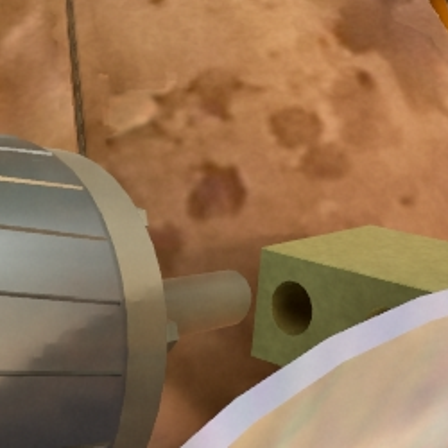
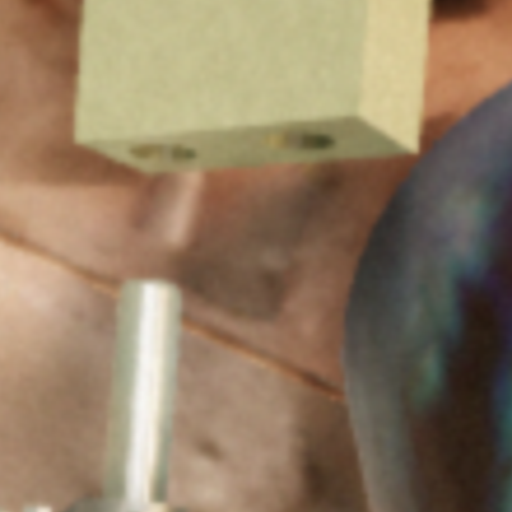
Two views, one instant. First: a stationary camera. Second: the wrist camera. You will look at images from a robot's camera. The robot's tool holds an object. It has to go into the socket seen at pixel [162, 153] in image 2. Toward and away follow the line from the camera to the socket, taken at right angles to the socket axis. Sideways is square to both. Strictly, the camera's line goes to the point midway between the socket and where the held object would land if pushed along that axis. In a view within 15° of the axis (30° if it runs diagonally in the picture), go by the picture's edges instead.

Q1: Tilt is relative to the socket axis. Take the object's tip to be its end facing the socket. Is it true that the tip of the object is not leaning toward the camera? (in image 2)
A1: Yes
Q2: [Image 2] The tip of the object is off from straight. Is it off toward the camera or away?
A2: away
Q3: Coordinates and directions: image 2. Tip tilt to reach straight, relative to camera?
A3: 4° toward the camera.
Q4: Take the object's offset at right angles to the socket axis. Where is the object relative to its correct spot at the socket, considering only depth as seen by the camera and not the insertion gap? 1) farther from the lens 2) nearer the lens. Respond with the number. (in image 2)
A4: 2
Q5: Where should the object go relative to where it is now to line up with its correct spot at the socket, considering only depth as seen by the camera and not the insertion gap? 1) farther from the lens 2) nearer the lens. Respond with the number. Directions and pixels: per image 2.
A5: 1
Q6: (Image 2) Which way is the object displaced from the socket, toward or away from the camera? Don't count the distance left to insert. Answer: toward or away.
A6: toward
